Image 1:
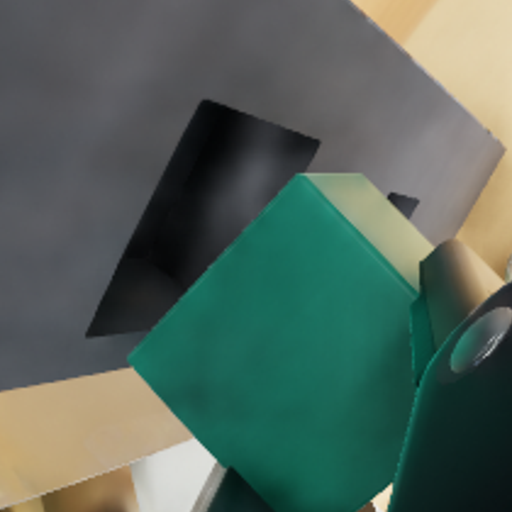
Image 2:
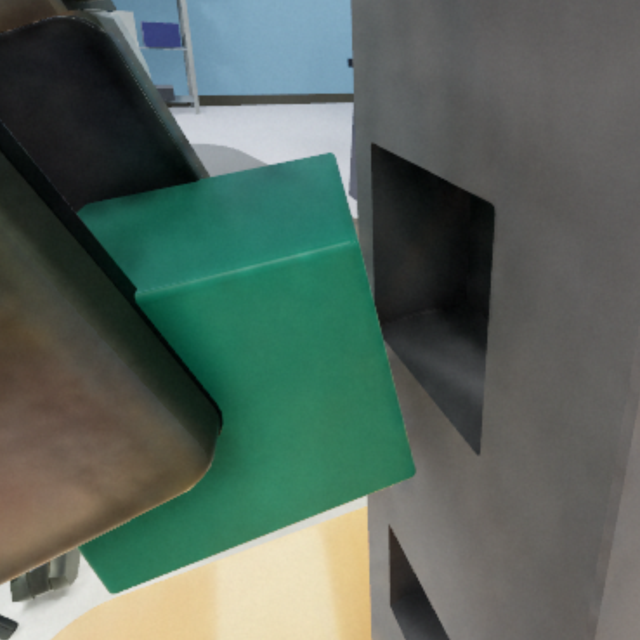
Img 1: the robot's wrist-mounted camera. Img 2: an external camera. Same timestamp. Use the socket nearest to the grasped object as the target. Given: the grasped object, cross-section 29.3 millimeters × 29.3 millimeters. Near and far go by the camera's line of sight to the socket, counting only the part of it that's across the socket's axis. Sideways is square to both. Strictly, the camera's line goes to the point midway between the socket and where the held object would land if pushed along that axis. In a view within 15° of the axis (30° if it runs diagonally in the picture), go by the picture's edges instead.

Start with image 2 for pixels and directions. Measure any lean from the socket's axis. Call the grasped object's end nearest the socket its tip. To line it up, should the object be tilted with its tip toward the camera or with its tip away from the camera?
Tilt it 18° with its tip away from the camera.

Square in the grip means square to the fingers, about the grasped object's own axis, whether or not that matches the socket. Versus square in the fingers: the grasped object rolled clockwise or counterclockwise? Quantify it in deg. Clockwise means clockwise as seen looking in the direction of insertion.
Clockwise, 1°

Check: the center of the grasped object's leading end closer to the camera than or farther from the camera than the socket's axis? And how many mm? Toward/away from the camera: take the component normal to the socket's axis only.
Closer, 0.3 mm

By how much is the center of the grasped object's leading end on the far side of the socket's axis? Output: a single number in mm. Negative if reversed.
-0.3

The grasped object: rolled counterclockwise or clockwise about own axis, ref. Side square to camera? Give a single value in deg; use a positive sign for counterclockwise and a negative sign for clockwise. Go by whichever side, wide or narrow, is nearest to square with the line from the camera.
-32

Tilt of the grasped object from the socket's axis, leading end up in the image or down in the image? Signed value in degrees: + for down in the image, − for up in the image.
-2

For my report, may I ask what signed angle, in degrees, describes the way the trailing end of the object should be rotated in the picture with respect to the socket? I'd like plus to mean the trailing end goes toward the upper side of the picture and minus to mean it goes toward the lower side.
+2°

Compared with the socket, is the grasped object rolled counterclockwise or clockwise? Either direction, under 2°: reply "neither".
neither

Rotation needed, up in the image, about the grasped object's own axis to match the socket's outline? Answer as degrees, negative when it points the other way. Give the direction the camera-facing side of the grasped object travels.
0

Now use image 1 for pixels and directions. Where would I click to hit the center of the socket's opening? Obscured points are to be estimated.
(214, 229)

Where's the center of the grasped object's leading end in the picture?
(253, 255)

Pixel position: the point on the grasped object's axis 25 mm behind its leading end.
(394, 404)

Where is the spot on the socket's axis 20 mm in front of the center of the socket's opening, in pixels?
(337, 319)

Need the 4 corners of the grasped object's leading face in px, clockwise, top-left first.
(298, 170), (360, 170), (224, 311), (122, 359)

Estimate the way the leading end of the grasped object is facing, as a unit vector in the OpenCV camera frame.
[-0.69, -0.71, 0.14]

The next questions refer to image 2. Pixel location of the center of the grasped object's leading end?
(371, 295)

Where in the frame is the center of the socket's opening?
(419, 283)

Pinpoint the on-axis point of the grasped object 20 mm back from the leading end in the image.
(191, 347)

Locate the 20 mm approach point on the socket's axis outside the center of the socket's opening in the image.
(251, 325)

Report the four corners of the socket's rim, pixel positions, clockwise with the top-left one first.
(370, 141), (495, 205), (479, 458), (374, 328)

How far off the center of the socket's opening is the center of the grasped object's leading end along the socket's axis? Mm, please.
6.6 mm

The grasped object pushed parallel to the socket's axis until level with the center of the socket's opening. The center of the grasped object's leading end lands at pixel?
(420, 283)

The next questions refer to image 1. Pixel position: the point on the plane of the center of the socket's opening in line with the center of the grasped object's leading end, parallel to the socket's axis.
(214, 227)
